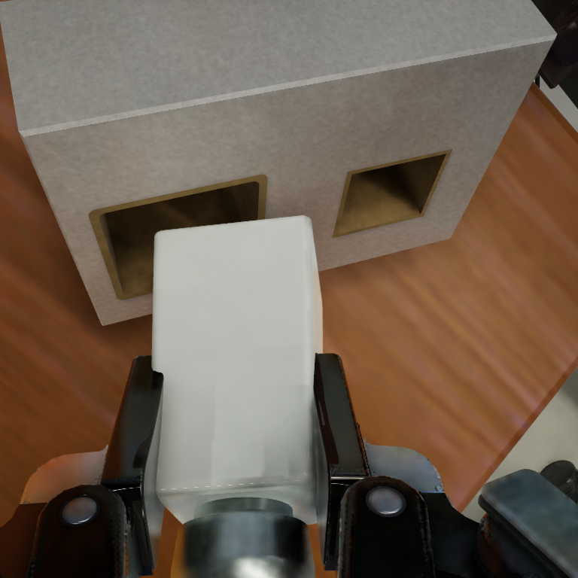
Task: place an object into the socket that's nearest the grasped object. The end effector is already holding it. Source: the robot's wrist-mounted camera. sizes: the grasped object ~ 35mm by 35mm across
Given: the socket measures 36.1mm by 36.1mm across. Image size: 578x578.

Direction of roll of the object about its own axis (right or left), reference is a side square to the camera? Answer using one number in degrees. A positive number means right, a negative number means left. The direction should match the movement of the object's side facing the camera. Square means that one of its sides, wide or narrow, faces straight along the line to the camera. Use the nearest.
-10
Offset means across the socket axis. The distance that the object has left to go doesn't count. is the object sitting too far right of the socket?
yes
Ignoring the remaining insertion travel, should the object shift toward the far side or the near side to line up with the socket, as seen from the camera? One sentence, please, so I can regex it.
It should shift toward the near side.
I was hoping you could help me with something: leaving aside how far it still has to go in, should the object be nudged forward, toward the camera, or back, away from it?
forward
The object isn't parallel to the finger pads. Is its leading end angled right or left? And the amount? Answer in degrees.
0°
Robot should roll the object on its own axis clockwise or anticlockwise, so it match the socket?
clockwise
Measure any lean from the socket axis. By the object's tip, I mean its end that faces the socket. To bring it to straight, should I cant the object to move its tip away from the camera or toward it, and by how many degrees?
Tip toward the camera, 8°
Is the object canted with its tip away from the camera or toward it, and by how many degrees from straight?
Tip away from the camera, 8°
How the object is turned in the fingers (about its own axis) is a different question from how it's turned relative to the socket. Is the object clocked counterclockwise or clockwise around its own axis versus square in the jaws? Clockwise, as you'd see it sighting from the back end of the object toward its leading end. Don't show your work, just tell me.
Counterclockwise
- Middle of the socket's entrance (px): (186, 242)
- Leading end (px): (244, 268)
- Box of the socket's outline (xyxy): [97, 180, 259, 296]
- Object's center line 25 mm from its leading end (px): (244, 359)
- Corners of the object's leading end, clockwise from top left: (152, 228), (310, 211), (322, 301), (191, 313)
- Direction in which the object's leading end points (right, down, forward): [-0.04, -0.82, 0.58]
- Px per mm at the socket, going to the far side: 2.3
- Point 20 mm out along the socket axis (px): (207, 312)
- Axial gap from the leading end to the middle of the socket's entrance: 1.05 cm
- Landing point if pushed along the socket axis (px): (233, 233)
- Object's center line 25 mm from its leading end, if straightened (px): (276, 359)
